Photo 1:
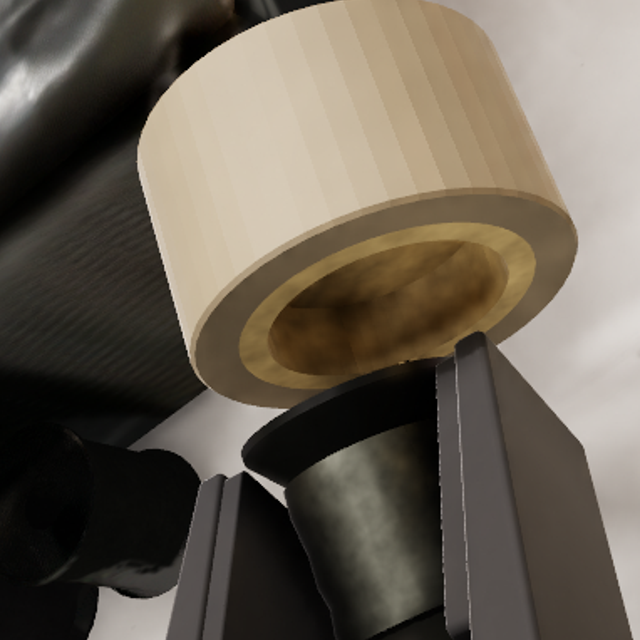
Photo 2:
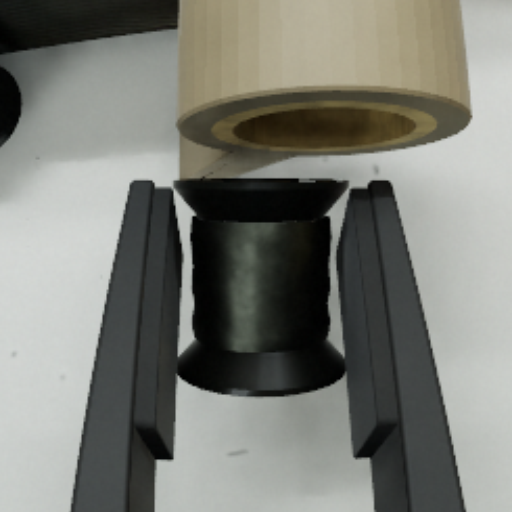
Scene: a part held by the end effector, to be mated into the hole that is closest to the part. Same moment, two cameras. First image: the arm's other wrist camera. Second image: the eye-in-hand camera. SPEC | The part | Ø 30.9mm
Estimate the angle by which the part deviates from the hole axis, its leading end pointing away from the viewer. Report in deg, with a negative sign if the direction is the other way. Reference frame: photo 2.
-9
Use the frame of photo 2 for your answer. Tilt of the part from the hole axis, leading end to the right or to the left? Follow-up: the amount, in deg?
right, 1°
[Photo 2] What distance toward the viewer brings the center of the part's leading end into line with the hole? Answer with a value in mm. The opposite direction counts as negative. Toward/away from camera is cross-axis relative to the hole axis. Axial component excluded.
3
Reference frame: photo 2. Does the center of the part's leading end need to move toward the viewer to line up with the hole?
yes
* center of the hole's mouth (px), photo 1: (389, 312)
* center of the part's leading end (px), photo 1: (355, 412)
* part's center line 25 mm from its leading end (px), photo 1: (430, 597)
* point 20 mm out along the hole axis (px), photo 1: (440, 455)
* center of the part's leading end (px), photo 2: (260, 179)
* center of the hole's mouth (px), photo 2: (324, 130)
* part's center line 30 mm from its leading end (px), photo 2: (261, 346)
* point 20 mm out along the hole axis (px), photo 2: (327, 247)
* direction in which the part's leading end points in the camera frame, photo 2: [0.00, -1.00, -0.03]
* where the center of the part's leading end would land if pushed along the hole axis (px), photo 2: (260, 136)
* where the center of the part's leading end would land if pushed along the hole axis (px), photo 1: (337, 359)
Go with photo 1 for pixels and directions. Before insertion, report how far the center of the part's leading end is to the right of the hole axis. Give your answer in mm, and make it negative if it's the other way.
-8
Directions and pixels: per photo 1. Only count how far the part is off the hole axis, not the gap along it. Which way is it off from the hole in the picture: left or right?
Left
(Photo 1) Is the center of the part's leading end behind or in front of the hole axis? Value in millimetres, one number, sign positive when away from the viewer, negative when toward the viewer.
8
